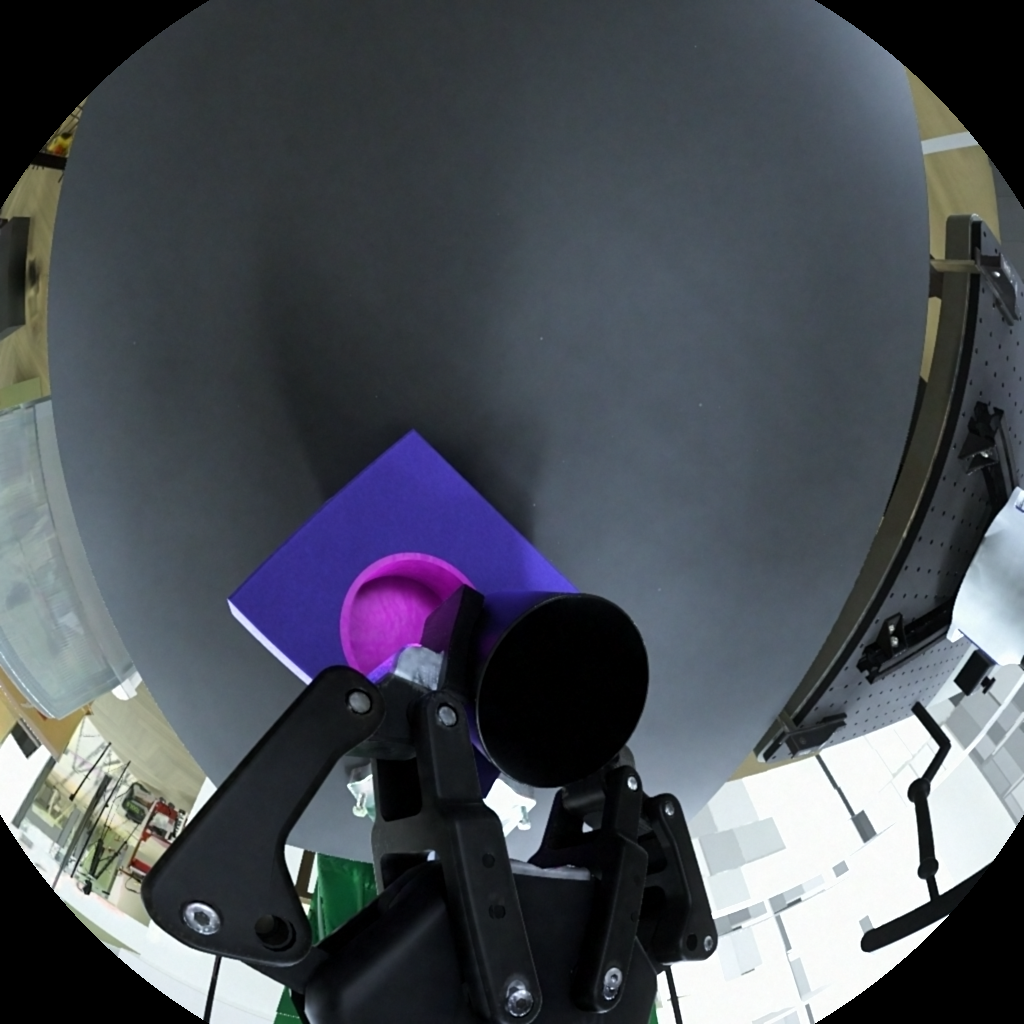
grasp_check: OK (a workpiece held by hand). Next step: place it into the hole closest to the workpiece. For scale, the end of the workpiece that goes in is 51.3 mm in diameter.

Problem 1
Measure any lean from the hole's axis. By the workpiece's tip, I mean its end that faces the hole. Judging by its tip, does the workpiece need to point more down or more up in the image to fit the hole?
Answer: down
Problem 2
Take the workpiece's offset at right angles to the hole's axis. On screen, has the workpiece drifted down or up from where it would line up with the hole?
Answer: Down
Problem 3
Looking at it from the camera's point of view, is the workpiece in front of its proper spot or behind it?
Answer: behind
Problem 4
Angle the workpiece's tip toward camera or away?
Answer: toward
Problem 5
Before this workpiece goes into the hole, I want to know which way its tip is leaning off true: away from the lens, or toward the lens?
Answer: Away from the lens
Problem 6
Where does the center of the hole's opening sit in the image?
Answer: (421, 630)
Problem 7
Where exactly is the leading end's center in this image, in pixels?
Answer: (490, 657)
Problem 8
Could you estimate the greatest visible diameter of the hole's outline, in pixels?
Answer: 148 px
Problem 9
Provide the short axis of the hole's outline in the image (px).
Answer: 134 px
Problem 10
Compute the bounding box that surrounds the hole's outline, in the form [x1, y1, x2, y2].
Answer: [348, 559, 485, 704]
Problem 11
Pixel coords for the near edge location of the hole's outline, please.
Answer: (349, 644)
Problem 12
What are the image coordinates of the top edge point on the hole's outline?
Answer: (403, 559)
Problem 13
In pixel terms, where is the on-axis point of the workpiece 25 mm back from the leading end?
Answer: (522, 672)
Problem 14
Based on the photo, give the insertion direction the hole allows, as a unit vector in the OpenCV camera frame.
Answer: [-0.56, 0.38, 0.73]
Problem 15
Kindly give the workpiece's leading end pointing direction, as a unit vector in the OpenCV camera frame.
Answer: [-0.43, 0.13, 0.89]
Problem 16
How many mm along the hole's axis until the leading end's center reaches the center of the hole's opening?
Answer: 5.9 mm
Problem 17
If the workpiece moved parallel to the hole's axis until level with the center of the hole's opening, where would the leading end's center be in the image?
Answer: (482, 659)
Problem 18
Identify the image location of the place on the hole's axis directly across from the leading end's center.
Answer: (427, 628)
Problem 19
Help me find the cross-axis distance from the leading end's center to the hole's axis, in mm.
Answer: 26.2 mm
